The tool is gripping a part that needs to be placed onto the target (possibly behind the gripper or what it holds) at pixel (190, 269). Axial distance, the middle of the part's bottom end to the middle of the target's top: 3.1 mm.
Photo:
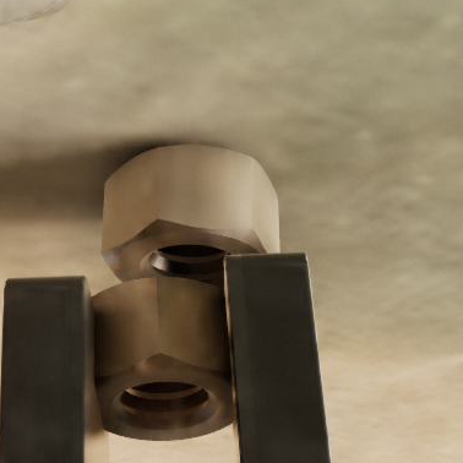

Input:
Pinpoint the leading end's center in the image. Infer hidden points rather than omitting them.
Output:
(160, 317)

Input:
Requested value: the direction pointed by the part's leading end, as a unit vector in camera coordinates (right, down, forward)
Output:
[0.00, -0.77, 0.64]

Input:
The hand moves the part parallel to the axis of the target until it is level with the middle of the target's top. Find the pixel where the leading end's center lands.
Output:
(161, 285)

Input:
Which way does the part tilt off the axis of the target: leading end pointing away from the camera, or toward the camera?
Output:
away

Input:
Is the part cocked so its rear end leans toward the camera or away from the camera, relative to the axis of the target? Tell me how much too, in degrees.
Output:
toward, 5 deg

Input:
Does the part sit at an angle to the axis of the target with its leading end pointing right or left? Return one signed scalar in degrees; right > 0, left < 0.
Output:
-3

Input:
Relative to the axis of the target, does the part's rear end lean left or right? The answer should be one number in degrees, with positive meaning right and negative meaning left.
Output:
+3

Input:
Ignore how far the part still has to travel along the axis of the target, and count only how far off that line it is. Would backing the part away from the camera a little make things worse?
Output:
Yes
